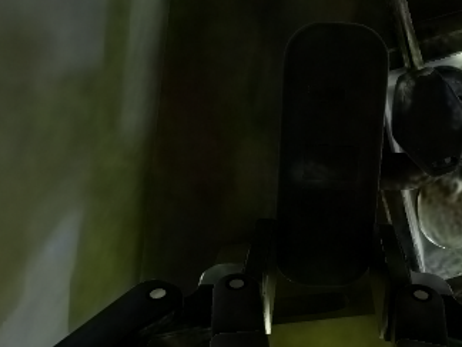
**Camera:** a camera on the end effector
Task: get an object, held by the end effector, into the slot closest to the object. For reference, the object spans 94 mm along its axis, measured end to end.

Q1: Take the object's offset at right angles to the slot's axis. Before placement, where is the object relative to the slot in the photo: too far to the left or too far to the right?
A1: It's too far to the right.
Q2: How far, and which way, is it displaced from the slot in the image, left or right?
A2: 9 mm right
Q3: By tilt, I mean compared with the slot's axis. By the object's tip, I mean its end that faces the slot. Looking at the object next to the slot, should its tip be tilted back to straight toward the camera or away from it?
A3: Its tip should be tilted back toward the camera.
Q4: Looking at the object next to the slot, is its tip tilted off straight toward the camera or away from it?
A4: Its tip is tilted off away from the camera.
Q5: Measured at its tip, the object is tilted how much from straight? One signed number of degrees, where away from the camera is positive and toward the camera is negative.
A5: +2°
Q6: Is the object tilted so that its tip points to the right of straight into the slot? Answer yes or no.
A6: no
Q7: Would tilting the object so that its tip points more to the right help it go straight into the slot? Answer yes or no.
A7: yes
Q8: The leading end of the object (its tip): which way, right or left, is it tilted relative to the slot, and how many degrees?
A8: Left, 8°
